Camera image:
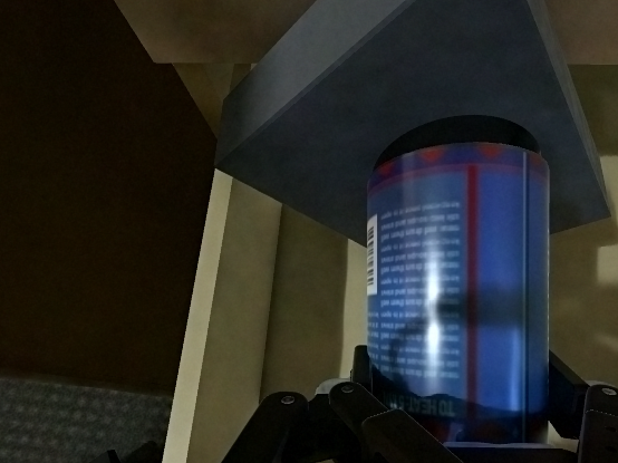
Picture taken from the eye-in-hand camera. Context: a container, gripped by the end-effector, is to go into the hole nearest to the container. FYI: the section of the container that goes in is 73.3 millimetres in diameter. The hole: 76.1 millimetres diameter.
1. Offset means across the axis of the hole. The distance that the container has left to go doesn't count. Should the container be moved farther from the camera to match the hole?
Yes

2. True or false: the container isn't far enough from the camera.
True

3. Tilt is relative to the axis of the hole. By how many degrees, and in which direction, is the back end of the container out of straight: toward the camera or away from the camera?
16°, away from the camera

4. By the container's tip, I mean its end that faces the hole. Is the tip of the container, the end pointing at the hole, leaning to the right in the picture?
Yes

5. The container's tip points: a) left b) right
b

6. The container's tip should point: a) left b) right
a
